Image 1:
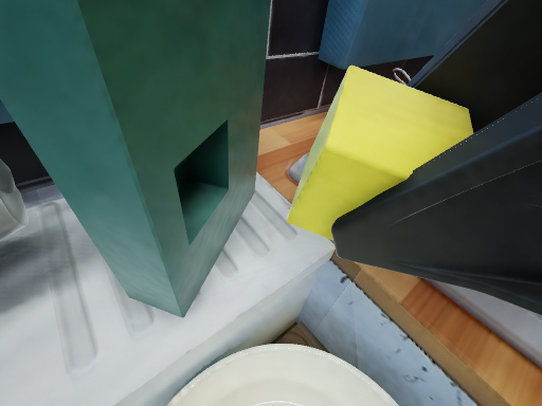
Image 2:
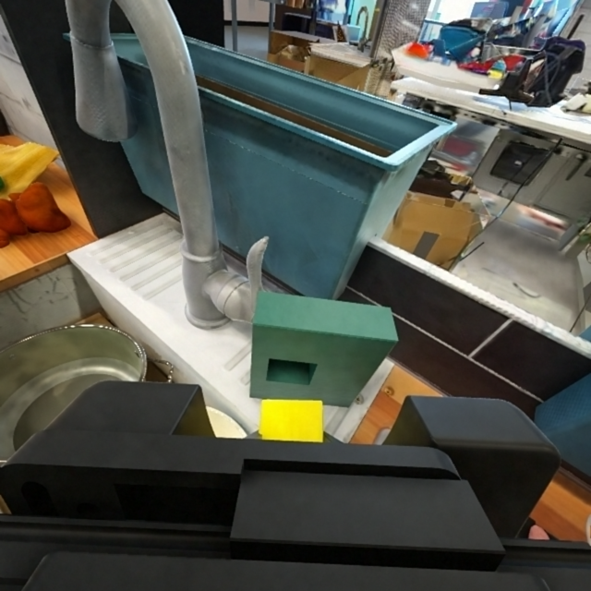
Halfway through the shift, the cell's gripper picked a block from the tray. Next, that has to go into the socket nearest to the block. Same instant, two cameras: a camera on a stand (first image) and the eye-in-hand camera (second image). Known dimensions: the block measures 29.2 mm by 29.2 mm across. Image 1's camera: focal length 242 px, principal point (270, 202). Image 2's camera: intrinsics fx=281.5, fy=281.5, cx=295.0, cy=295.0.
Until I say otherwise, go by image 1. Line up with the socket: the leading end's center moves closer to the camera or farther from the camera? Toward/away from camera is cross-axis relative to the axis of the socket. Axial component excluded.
Farther
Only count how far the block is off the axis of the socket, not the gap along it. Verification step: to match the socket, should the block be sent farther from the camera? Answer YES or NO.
YES
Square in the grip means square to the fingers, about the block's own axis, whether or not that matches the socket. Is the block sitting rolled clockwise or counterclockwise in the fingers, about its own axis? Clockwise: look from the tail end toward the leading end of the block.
Counterclockwise
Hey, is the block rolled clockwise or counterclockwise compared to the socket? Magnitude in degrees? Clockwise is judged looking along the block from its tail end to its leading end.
Counterclockwise, 13.2 deg
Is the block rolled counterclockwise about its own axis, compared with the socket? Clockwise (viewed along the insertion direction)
Yes
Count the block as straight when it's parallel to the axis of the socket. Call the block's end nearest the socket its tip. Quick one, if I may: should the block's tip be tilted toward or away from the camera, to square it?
Away
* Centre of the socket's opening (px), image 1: (208, 182)
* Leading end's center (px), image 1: (315, 148)
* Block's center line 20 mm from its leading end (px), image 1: (390, 177)
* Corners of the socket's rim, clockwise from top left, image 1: (173, 169), (227, 119), (228, 189), (189, 246)
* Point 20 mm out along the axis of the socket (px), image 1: (268, 199)
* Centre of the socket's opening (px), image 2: (290, 372)
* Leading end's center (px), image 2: (294, 407)
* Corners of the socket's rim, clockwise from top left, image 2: (268, 358), (317, 363), (309, 385), (265, 380)
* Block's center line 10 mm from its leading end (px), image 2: (293, 428)
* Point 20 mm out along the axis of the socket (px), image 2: (288, 403)
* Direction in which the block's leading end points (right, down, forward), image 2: [0.04, -0.82, 0.57]
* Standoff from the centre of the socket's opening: 30 mm
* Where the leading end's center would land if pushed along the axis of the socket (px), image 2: (297, 357)
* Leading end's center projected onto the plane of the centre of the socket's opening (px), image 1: (206, 121)
